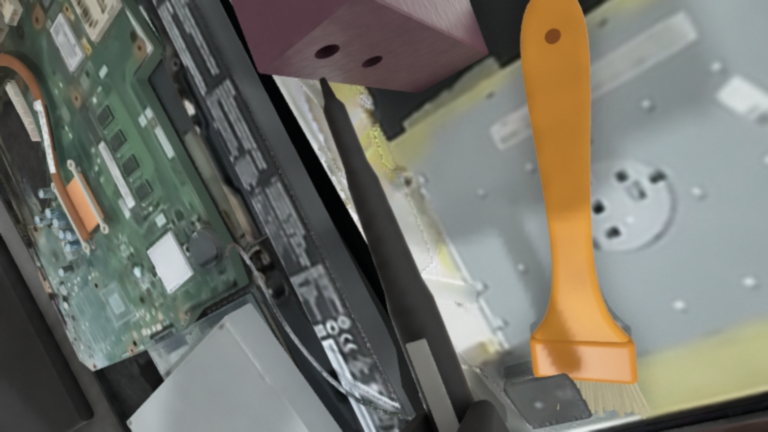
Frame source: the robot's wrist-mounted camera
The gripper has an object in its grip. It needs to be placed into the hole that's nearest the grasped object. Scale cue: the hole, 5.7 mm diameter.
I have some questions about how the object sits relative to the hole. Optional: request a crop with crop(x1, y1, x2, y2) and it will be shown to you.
crop(200, 30, 410, 240)
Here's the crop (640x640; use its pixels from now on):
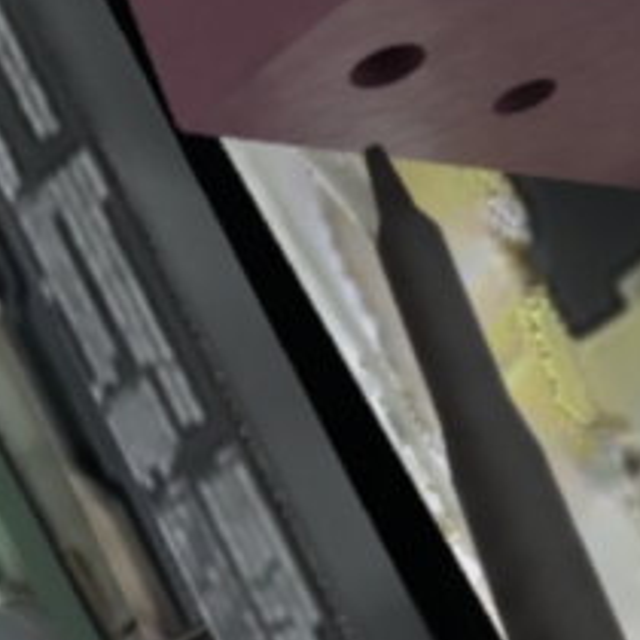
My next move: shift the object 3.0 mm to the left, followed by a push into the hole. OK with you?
No. That move goes the wrong way. Tilt the object's back end 8° further from the camera, pivoting on its leading end. Shift the object 3.0 mm to the right. Then slide it straight in.
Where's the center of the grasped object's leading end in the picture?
[372, 150]
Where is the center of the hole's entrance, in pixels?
[387, 66]
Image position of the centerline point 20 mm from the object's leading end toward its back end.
[475, 411]
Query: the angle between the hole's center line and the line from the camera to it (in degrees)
67°
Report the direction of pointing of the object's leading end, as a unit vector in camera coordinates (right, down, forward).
[-0.37, -0.92, 0.12]
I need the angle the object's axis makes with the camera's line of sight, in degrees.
62°
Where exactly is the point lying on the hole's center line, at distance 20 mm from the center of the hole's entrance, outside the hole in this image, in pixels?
[491, 338]
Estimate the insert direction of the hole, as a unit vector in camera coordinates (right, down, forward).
[-0.36, -0.93, -0.02]
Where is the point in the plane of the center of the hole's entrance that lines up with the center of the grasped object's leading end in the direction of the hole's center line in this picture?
[347, 83]
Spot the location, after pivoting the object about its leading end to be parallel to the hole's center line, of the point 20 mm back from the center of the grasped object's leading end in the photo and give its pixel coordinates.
[476, 420]
